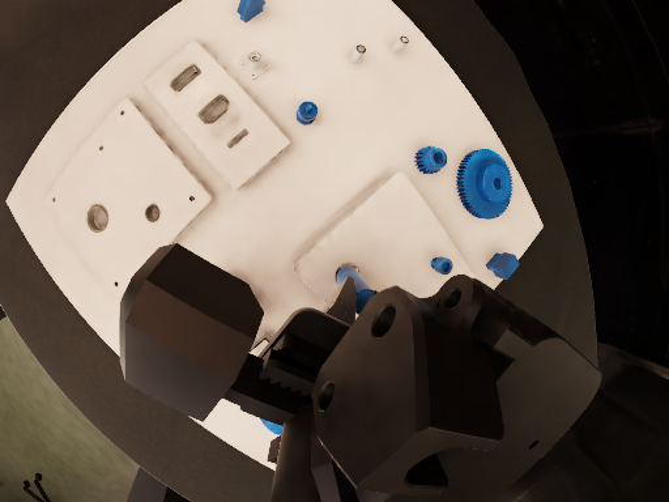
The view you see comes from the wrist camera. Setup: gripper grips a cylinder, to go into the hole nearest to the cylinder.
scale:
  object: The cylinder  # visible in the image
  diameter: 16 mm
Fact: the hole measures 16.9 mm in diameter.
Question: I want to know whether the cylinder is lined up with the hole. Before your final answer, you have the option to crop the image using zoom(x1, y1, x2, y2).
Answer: zoom(290, 210, 430, 350)
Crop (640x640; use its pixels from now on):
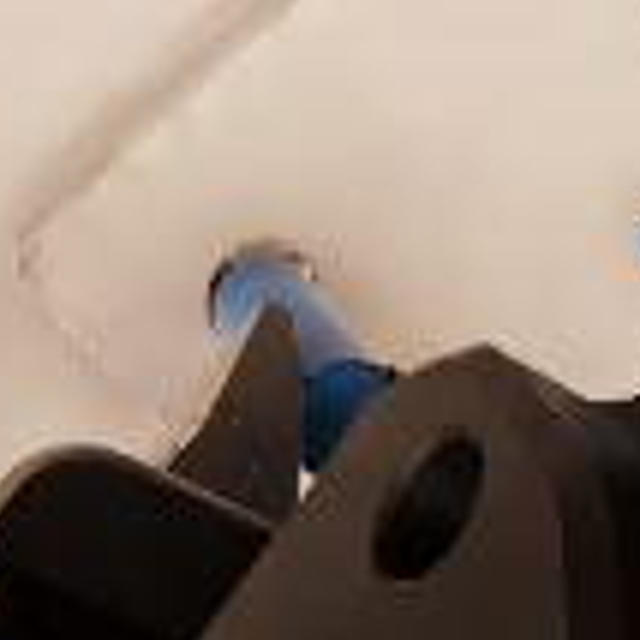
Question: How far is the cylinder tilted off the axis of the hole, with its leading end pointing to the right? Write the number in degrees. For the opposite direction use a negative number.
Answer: 3
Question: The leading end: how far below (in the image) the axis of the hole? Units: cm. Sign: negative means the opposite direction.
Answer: 0.06
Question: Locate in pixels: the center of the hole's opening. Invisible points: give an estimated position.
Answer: (261, 298)
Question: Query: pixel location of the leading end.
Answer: (262, 304)
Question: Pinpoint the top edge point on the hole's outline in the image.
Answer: (262, 244)
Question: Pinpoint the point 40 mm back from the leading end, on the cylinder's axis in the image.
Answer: (327, 397)
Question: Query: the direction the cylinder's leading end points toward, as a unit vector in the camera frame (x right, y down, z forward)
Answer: [-0.16, -0.21, 0.96]
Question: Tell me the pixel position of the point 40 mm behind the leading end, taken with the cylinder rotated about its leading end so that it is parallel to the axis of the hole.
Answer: (342, 379)
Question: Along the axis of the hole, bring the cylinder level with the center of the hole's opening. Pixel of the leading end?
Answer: (260, 302)
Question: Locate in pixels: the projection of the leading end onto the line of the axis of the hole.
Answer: (264, 300)
